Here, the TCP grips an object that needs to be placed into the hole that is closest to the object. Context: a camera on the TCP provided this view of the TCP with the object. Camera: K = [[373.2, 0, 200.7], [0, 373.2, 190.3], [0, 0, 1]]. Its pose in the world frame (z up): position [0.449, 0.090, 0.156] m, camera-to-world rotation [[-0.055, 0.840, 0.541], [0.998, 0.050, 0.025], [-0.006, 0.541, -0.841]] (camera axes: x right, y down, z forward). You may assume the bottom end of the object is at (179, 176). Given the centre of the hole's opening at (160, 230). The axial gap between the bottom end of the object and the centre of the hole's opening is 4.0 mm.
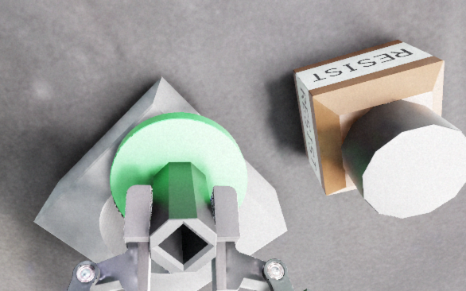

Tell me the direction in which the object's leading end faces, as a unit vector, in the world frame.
[0.07, -0.08, -0.99]

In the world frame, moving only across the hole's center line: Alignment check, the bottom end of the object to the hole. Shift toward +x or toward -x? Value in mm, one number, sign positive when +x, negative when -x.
32.4

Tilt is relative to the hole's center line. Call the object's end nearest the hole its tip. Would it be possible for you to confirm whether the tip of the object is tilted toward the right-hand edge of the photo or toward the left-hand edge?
It is tilted toward the left-hand edge.

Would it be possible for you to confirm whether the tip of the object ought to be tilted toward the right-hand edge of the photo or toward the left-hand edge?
It ought to be tilted toward the right-hand edge.

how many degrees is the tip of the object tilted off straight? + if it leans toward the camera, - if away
-4.7°

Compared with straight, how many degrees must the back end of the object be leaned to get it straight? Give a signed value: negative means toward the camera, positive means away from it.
+4.7°

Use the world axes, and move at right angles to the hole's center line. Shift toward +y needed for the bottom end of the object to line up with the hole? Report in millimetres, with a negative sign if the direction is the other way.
-8.5

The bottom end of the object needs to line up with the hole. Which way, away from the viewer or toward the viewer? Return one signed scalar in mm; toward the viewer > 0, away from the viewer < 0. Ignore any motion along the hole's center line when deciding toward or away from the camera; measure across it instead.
-33.1

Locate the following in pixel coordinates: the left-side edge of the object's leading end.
(112, 168)

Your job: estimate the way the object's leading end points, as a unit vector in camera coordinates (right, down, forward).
[-0.08, -0.48, 0.87]

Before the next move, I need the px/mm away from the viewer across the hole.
1.7

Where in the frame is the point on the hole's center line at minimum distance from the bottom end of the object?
(159, 235)

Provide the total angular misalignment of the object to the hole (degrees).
6.2
